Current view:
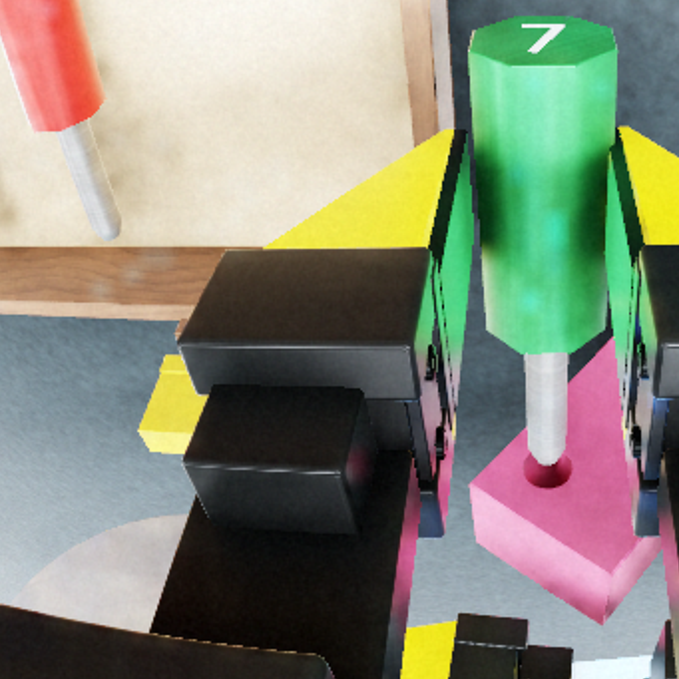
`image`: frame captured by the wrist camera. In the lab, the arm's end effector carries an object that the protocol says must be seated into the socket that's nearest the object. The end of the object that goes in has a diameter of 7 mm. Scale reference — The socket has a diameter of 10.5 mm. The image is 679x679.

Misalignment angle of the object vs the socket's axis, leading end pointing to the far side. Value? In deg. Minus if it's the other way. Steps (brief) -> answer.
Leading end at [547, 457]
50 mm back along its center line: [545, 235]
If it were straight, that would be at [551, 251]
The difference has a component of 16.2 px to the far side
At about 4.49 px/mm, that's 16.2 / 4.49 = 3.6 mm
Its tail end leans asin(3.6 / 50) = 4° that way, so its leading end points to the near side
Answer: -4
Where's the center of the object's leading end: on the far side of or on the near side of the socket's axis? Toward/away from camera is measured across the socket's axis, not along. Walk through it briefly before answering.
Leading end at [547, 457], socket at [547, 468]
Gap along the axis ≈ 16.9 mm
Pushed straight in, it lands at [546, 504]
Its miss has a component of 35.9 px to the near side
Scale that way ≈ 4.03 px/mm
Offset = 35.9 / 4.03 = 8.9 mm
Answer: Near side
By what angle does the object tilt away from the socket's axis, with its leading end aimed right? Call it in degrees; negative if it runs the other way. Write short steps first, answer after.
Leading end at [547, 457]
50 mm back along its center line: [545, 235]
If it were straight, that would be at [551, 251]
The difference has a component of 6.3 px left
At about 7.05 px/mm, that's 6.3 / 7.05 = 0.9 mm
Its tail end leans asin(0.9 / 50) = 1° that way, so its leading end points right
Answer: 1
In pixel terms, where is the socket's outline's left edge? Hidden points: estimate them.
[522, 467]
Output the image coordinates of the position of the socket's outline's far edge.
[547, 448]
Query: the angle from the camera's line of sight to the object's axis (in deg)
39°
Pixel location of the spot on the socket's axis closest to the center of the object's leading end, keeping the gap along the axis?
[548, 419]
